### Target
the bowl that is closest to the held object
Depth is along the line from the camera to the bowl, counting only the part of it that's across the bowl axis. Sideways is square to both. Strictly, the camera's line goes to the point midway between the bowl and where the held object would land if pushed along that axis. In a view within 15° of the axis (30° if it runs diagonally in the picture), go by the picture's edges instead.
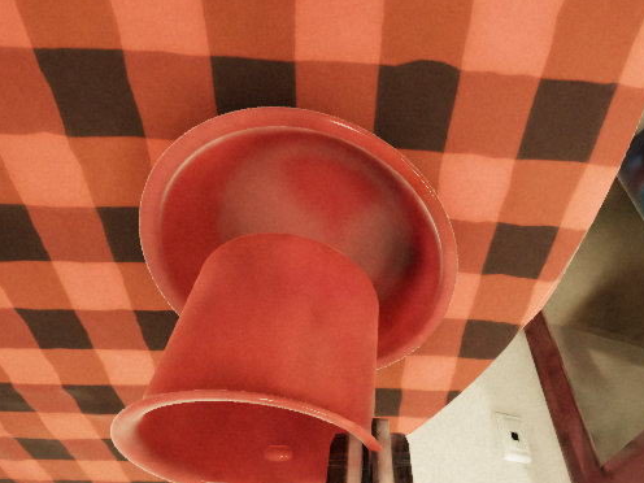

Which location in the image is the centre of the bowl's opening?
(305, 276)

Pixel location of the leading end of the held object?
(293, 298)

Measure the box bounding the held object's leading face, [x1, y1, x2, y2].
[205, 230, 376, 347]

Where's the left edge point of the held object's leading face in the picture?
(204, 274)

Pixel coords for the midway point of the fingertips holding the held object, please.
(369, 433)

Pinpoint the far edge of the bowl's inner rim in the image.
(278, 369)

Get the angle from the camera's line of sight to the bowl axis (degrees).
36°

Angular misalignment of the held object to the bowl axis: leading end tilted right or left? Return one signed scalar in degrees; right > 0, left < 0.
-2

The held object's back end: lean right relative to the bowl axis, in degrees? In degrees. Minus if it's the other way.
2

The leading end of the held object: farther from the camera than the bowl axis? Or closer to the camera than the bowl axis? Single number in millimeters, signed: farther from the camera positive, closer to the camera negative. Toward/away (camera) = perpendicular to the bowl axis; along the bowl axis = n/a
-9

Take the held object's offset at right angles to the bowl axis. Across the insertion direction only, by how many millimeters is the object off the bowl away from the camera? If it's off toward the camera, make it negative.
-9 mm

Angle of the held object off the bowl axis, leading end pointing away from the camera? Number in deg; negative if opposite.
-9

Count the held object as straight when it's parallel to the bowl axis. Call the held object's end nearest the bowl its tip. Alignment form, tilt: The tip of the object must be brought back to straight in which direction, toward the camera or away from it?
The tip must be brought back 9° away from the camera.

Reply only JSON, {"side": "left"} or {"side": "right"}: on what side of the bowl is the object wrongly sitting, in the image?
{"side": "left"}

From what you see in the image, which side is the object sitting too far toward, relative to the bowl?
The left
